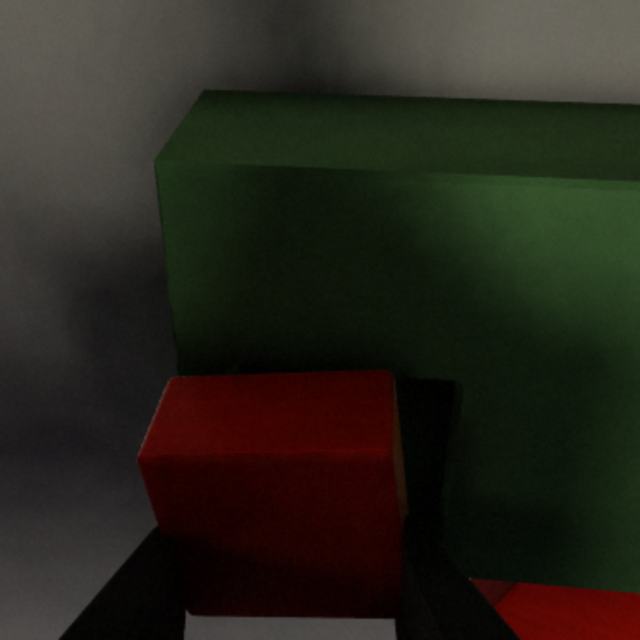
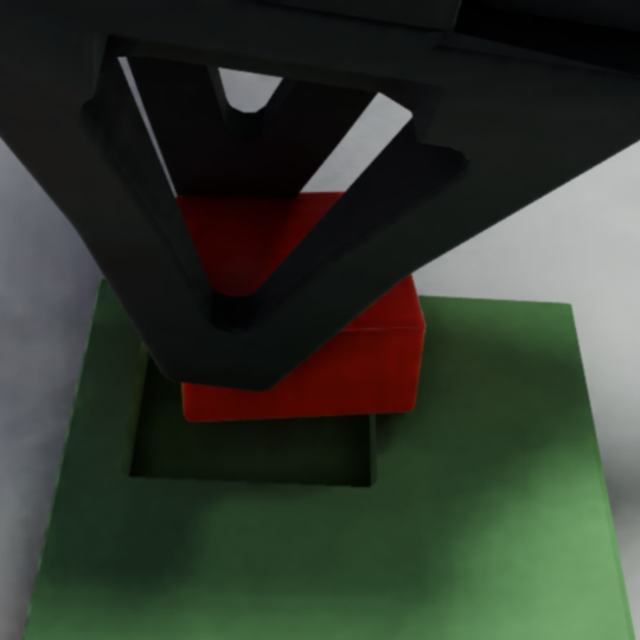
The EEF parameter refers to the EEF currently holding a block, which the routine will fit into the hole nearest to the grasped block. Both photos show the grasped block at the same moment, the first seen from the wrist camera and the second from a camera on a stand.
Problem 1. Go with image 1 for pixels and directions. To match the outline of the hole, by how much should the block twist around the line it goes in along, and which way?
Clockwise, 8°.

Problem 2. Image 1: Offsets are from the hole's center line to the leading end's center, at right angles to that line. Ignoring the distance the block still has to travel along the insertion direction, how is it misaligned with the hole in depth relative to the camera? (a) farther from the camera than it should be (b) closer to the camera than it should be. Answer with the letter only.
b

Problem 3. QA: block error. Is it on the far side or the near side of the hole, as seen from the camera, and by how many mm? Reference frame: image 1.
Near side, 3.9 mm

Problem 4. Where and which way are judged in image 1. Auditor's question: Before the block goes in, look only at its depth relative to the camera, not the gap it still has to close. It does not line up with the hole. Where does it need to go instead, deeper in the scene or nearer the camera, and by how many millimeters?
Deeper in the scene, 3.9 mm

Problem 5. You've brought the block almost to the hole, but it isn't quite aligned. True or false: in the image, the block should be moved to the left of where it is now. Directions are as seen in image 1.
False

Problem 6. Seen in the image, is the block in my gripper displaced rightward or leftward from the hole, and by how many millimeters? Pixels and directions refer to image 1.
Leftward, 6.9 mm

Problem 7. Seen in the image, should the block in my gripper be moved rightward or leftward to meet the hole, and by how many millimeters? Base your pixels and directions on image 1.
Rightward, 6.9 mm
